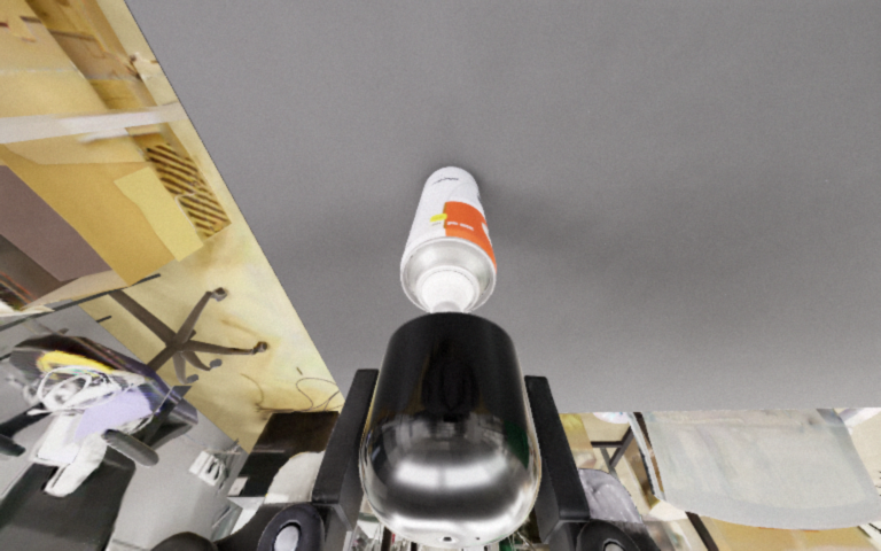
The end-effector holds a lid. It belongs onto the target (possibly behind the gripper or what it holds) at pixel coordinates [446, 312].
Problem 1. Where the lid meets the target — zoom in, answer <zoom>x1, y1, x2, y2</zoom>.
<zoom>240, 210, 570, 540</zoom>
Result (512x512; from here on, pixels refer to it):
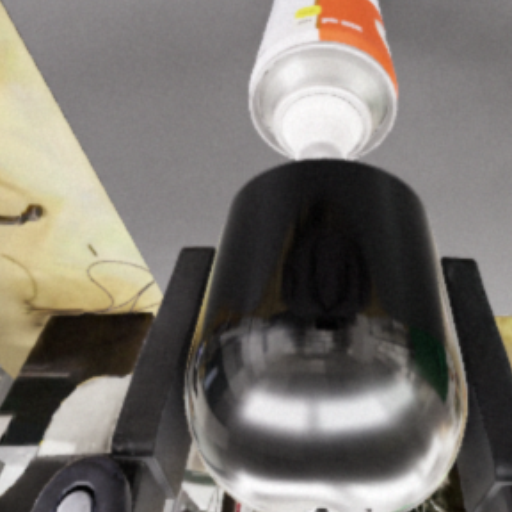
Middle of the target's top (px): (320, 159)
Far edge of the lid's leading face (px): (325, 289)
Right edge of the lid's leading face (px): (429, 236)
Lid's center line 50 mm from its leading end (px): (321, 491)
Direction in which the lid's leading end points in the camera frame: [0.05, -0.57, 0.82]
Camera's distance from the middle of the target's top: 12.3 cm
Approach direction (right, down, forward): [0.04, -0.57, 0.82]
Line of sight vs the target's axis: 43°
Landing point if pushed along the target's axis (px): (327, 175)
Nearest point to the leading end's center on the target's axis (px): (318, 216)
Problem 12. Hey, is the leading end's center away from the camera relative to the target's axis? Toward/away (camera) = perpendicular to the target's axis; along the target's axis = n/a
Yes
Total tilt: 0°
